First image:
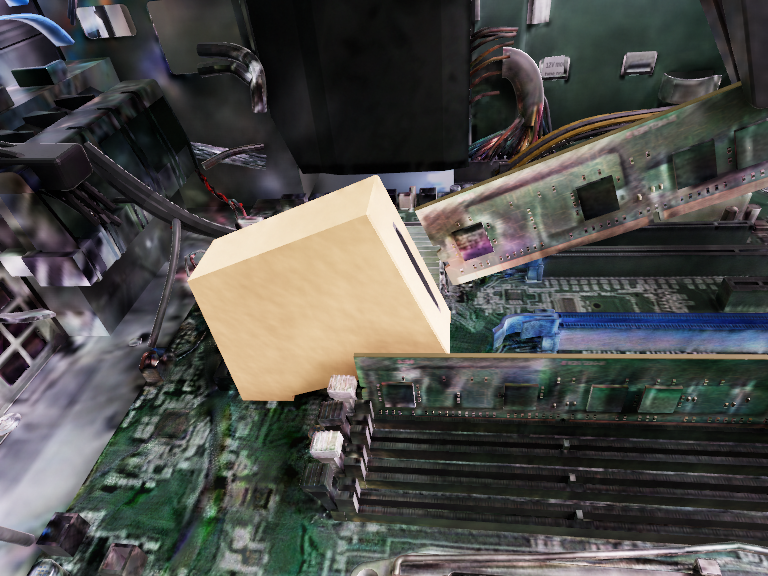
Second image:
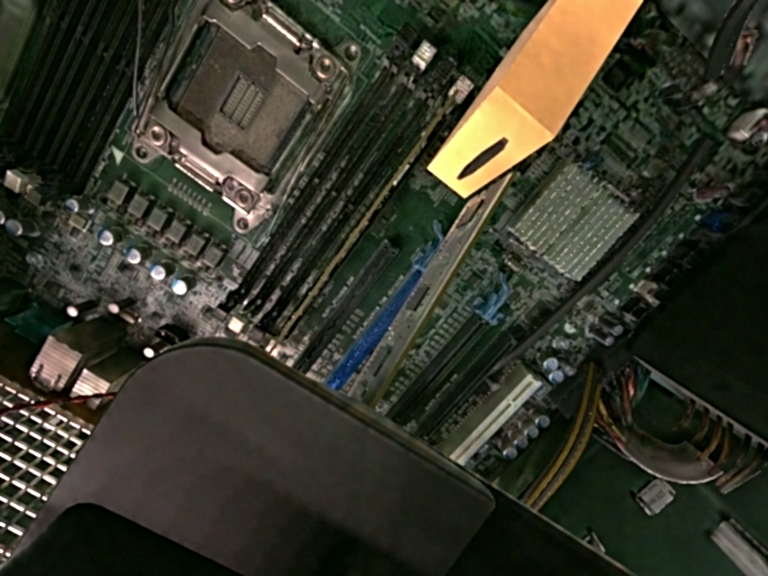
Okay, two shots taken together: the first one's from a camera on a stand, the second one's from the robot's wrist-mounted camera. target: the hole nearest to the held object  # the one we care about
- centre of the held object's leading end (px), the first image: [434, 249]
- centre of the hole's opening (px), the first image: [418, 270]
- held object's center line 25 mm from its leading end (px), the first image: [514, 220]
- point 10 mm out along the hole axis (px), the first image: [450, 260]
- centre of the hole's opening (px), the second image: [478, 162]
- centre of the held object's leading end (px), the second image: [490, 188]
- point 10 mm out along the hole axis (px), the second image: [463, 184]
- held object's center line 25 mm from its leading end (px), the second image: [454, 246]
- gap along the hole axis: 4.8 mm
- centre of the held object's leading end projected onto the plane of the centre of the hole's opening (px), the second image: [496, 178]
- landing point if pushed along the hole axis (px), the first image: [420, 253]
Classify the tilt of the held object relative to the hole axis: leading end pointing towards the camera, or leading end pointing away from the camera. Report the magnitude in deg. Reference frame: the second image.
0°
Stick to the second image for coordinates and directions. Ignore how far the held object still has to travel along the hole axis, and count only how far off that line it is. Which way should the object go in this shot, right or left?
It should go left.
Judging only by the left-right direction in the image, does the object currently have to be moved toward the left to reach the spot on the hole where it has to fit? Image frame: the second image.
Yes
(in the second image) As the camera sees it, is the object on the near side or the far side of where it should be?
the far side
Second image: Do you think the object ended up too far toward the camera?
No
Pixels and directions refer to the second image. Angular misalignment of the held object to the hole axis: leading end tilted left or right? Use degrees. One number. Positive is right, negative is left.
-2
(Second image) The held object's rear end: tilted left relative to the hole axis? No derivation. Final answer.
no
